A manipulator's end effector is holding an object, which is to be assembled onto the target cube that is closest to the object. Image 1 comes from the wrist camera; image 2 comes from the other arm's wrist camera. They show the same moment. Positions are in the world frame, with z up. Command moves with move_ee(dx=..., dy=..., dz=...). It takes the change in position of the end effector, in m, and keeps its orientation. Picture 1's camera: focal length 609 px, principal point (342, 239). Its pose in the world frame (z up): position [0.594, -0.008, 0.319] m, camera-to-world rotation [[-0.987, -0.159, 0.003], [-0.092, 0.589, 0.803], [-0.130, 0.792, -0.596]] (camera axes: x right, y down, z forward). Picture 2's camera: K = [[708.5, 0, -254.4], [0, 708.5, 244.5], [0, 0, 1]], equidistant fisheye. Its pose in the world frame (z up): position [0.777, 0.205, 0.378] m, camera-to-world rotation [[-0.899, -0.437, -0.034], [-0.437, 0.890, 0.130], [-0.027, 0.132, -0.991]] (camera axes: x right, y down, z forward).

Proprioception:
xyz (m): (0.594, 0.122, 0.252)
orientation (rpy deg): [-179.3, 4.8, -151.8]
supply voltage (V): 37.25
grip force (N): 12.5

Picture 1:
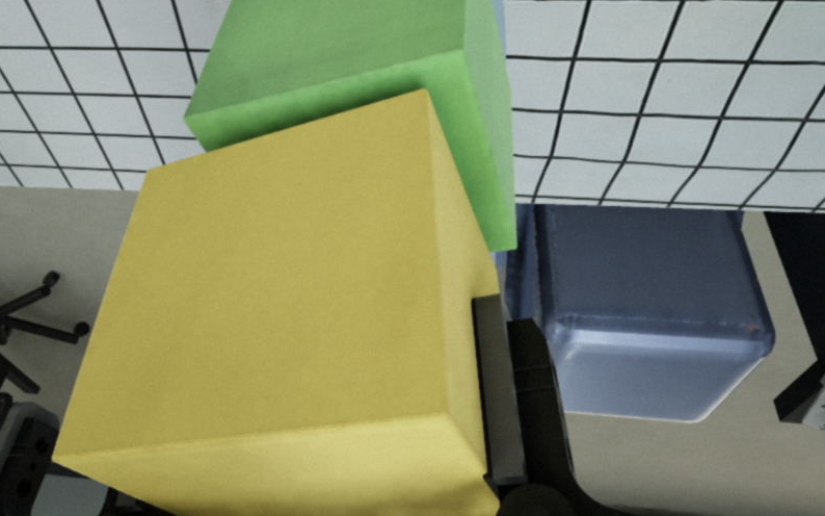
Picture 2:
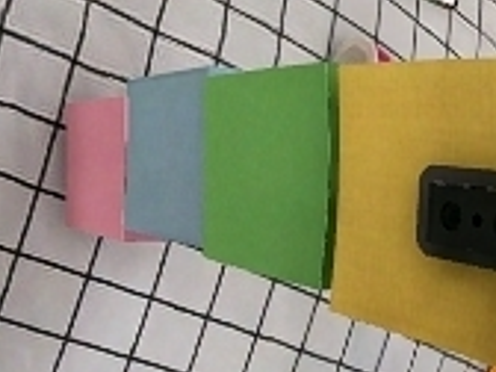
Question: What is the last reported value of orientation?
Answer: [-179.3, 4.8, -151.8]
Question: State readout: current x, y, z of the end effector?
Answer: (0.594, 0.122, 0.252)
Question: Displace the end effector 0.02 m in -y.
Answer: move_ee(dx=0.000, dy=-0.020, dz=0.000)
